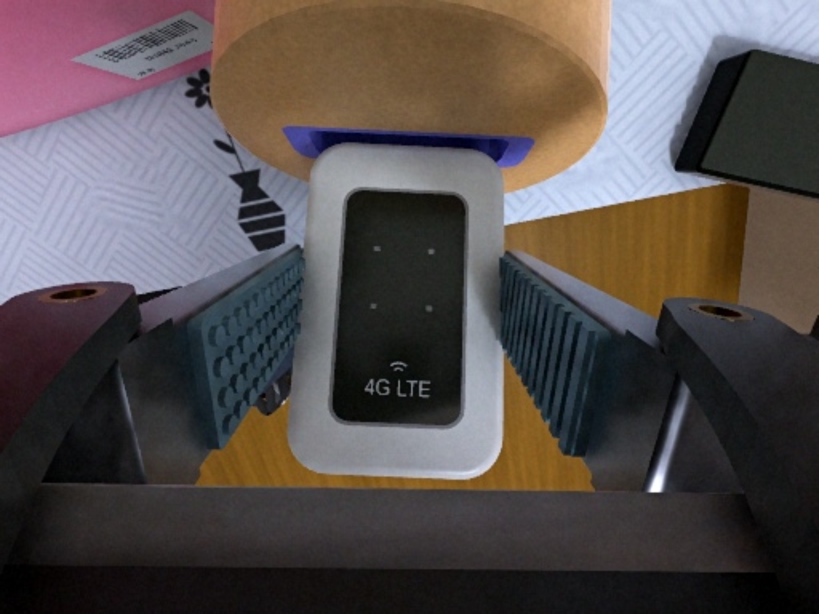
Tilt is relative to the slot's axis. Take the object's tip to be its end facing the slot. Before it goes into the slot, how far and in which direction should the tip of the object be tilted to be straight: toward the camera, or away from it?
7.4° toward the camera
